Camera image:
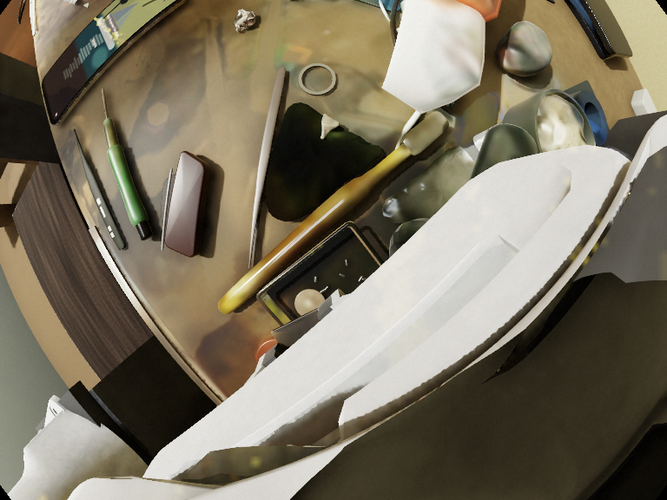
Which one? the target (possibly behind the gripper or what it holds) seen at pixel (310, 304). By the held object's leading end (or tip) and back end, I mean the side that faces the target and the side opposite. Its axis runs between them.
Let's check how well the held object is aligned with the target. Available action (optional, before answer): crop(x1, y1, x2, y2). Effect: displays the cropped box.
crop(230, 270, 330, 370)
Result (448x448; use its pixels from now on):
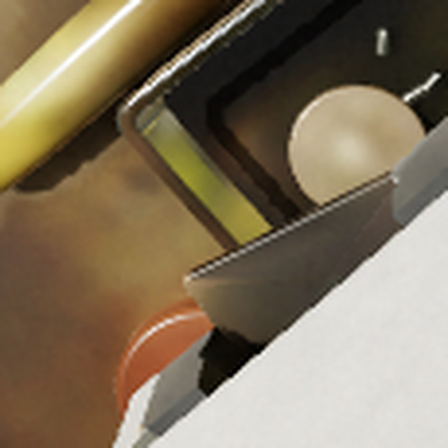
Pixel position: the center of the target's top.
(359, 153)
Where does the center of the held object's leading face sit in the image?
(327, 267)
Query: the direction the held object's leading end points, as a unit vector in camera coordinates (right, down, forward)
[-0.07, -0.16, 0.99]
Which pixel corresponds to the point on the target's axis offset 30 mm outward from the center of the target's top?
(352, 236)
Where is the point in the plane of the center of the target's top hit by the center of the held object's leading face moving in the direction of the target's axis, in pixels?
(339, 170)
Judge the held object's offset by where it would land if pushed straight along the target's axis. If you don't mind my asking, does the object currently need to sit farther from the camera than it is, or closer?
closer
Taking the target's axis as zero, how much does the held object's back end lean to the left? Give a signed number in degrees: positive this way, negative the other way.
-1.2
